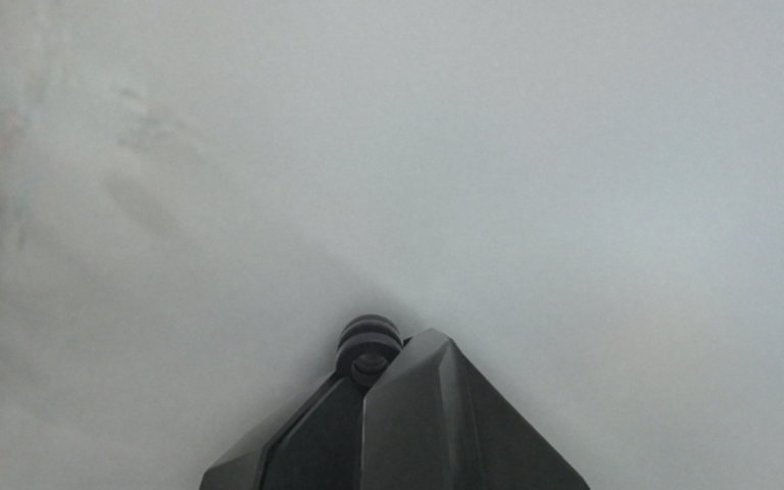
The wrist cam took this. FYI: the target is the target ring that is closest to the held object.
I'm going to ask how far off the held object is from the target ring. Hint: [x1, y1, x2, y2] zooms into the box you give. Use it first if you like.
[290, 300, 430, 440]
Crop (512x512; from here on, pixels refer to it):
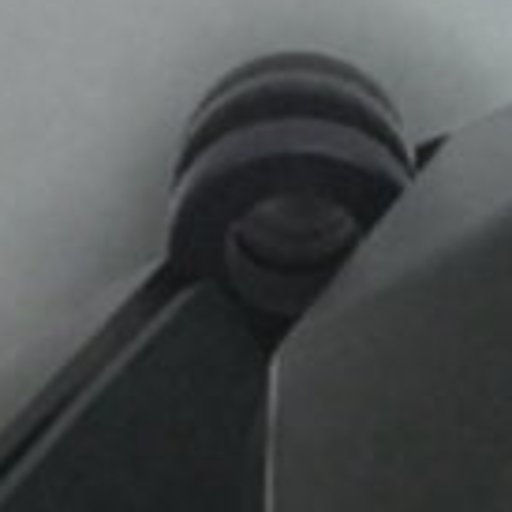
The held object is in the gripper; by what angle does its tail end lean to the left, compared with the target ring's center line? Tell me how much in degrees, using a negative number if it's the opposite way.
-3
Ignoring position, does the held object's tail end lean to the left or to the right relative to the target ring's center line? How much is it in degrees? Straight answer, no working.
right, 3 degrees
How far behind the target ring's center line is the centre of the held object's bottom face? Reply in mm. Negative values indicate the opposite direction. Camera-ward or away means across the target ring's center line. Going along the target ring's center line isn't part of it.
0
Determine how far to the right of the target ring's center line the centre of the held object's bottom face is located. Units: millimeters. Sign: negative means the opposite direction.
0
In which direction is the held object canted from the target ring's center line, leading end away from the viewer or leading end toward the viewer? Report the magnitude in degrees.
toward, 13 degrees
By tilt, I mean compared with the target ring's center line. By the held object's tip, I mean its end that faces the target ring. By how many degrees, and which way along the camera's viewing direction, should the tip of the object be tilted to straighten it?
13° away from the camera
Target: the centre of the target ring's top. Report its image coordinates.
[294, 202]
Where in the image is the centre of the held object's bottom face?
[295, 219]
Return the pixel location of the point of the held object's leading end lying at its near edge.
[305, 113]
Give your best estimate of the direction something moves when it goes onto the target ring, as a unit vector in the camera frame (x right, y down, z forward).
[0.00, -0.20, 0.98]
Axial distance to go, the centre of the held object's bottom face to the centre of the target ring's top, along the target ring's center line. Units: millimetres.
2 mm
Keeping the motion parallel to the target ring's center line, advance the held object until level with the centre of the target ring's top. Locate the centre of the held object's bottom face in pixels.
[296, 202]
